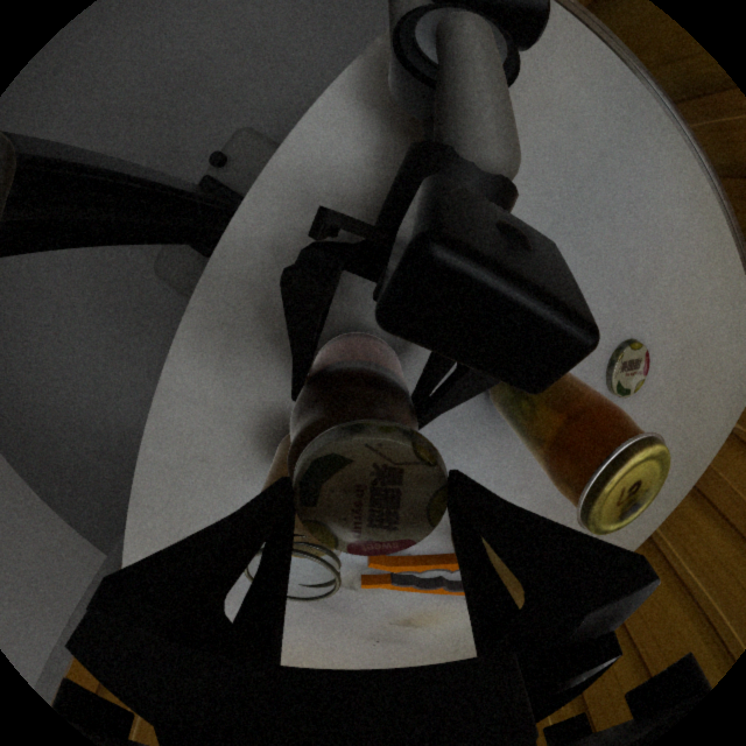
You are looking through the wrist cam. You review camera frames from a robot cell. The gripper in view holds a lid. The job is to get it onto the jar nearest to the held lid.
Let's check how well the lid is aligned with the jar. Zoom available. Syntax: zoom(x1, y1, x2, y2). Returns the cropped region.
zoom(240, 340, 530, 630)
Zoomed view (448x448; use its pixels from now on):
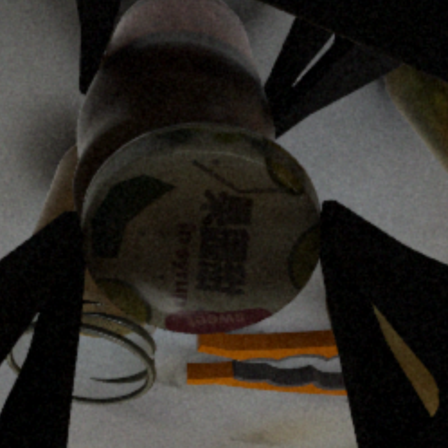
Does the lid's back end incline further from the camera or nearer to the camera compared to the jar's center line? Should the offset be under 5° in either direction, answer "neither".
Nearer
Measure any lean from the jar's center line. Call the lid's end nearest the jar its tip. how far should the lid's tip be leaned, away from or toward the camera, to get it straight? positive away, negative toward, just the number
-7°
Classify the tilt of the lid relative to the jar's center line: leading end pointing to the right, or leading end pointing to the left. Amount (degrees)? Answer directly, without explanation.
1° right
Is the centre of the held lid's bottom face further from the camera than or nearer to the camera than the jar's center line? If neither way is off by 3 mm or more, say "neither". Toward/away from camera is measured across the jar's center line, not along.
neither
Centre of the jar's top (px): (172, 213)
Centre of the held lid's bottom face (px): (201, 230)
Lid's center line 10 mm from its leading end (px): (202, 254)
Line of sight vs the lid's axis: 35°
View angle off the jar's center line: 39°
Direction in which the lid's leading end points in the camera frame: [-0.02, -0.24, 0.97]
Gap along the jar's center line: 6 mm
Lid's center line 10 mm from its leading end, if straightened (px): (202, 258)
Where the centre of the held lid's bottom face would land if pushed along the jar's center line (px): (200, 214)
